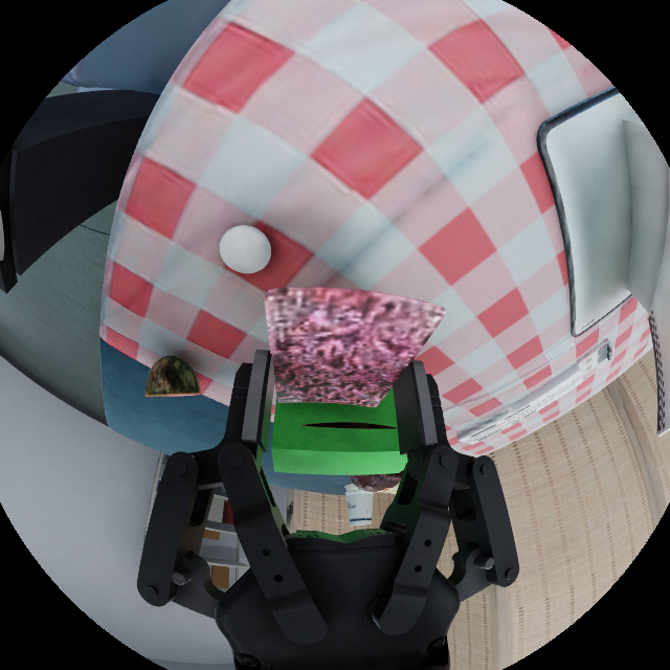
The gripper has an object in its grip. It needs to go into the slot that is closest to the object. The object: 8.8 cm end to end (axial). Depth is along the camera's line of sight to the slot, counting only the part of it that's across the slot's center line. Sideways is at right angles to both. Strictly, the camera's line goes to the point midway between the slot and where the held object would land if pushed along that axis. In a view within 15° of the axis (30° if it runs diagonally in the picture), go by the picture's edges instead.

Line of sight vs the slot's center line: 28°
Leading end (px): (327,404)
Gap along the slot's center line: 17.4 mm
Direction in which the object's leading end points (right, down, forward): [-0.14, 0.59, 0.80]
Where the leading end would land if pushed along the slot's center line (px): (323,417)
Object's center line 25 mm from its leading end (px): (333,386)
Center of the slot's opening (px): (352,425)
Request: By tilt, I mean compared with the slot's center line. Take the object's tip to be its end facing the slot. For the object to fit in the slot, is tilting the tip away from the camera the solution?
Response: No
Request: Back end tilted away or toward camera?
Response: toward
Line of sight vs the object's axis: 22°
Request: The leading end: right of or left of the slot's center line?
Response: Left
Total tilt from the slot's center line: 8°
